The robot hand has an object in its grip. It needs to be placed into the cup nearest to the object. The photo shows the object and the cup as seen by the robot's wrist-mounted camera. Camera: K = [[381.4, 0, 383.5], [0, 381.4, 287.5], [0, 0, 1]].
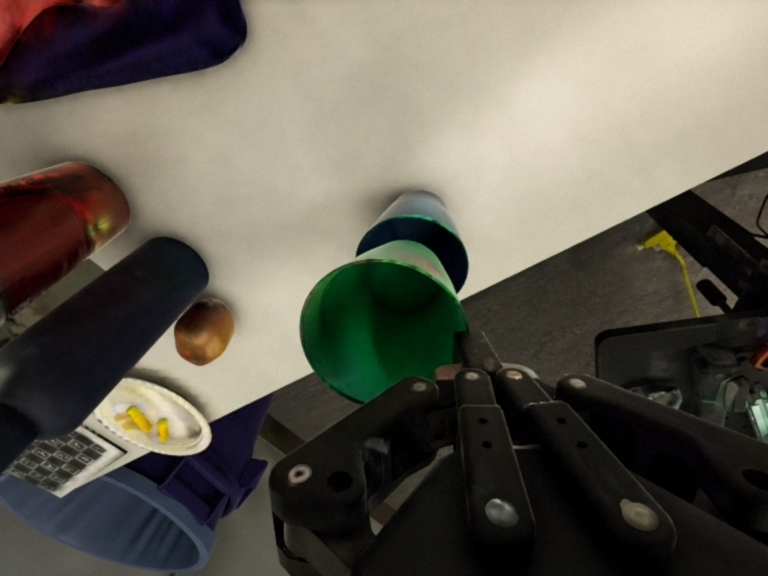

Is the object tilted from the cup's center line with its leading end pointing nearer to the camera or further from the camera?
further
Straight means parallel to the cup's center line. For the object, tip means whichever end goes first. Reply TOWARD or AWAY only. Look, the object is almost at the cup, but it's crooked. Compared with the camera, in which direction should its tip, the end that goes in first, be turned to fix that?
TOWARD
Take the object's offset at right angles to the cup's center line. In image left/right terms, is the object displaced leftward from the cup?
Yes
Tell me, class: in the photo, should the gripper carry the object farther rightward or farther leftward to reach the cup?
It should carry it farther rightward.
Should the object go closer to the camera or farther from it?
Farther
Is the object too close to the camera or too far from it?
Too close
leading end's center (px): (403, 278)
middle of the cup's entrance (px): (410, 267)
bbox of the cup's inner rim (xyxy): [357, 217, 466, 310]
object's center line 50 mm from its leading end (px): (393, 312)
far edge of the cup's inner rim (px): (403, 310)
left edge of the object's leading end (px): (364, 271)
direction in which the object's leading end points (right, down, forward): [0.16, -0.38, 0.91]
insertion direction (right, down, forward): [0.14, -0.58, 0.80]
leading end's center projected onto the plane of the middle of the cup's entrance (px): (406, 261)
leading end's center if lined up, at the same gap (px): (408, 285)
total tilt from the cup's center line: 13°
